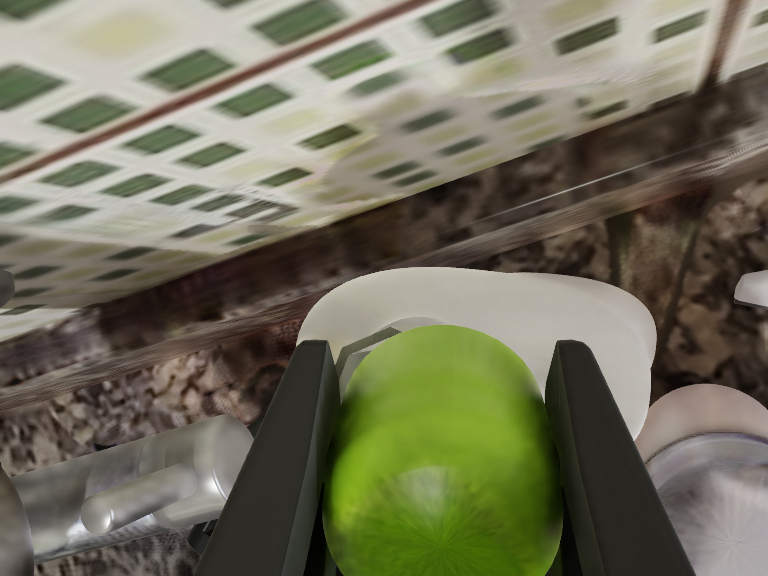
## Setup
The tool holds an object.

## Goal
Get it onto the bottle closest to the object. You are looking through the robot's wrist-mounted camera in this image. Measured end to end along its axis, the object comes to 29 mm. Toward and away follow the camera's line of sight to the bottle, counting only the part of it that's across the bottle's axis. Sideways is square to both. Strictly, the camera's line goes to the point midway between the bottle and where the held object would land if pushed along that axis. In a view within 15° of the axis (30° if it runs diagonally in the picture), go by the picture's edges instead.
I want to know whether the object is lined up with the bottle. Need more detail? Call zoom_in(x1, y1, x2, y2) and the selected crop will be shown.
zoom_in(230, 106, 700, 576)
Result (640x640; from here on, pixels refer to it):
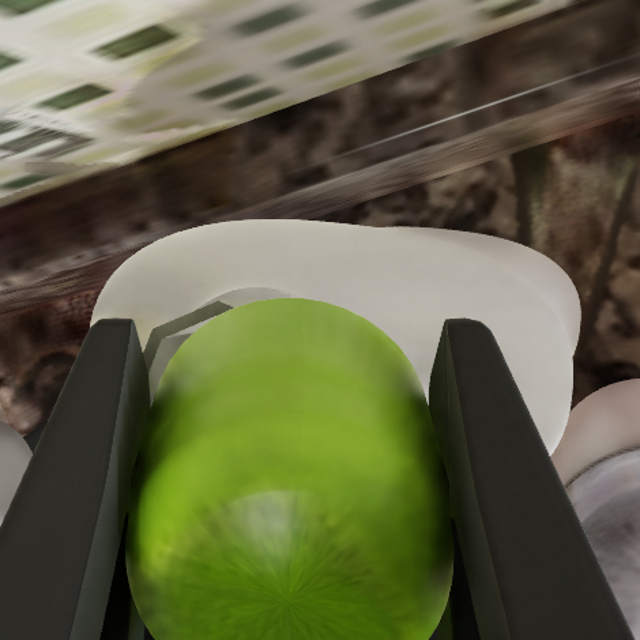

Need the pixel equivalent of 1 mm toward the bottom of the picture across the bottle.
9.5

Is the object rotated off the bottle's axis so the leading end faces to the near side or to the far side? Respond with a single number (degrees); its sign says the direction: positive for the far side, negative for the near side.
4

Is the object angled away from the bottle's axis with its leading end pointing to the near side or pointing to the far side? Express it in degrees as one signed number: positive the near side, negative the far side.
-4

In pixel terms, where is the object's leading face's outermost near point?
[411, 359]

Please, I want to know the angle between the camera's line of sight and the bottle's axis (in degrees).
19

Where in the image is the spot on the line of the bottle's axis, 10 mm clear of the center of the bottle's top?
[188, 413]

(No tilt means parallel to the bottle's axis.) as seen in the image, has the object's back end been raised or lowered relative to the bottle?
it's been lowered.

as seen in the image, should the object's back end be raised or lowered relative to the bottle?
it should be raised.

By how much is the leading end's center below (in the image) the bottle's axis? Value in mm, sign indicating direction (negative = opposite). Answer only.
5.4

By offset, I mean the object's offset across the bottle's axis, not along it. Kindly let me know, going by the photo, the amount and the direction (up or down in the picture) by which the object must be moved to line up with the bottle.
Up, 5.4 mm

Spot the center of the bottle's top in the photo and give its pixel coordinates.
[219, 400]

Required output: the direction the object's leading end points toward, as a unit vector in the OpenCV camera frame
[0.07, -0.27, 0.96]

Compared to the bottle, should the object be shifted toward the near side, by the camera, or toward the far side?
Toward the far side, 8.5 mm.

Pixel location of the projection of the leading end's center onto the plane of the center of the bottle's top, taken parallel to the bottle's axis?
[311, 411]

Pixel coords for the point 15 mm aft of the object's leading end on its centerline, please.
[288, 502]
